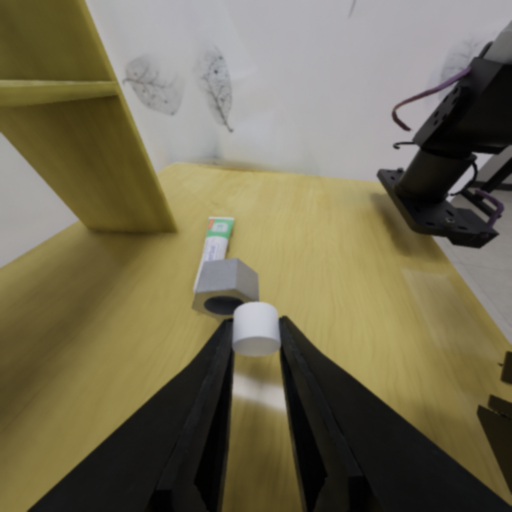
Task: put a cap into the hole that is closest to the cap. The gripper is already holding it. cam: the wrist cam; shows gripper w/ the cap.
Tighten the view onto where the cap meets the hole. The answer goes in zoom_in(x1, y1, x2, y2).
zoom_in(170, 230, 360, 420)
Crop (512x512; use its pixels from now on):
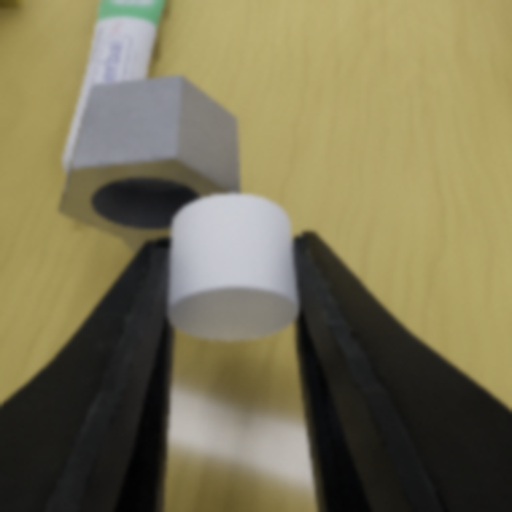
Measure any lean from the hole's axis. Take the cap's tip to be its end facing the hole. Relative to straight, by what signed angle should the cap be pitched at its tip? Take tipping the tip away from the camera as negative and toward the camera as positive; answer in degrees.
+7°
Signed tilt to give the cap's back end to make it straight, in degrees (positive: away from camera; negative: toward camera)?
+7°
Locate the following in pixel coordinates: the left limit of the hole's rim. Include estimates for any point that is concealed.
[91, 204]
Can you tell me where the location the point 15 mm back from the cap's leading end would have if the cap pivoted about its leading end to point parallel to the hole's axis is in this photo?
[233, 302]
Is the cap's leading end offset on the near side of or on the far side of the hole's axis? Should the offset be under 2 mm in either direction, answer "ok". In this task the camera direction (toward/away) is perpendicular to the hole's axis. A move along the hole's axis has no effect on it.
near side
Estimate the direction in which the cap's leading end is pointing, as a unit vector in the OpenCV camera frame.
[-0.02, -0.65, 0.76]
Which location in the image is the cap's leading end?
[231, 227]
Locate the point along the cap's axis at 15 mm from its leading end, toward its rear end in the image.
[232, 299]
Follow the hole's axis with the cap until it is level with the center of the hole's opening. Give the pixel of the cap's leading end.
[229, 186]
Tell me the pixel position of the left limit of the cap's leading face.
[171, 225]
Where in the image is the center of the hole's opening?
[148, 205]
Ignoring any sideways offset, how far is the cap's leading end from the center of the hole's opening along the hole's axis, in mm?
9.8 mm
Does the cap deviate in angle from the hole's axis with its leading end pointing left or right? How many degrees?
right, 1 degree
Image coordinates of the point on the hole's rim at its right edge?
[203, 206]
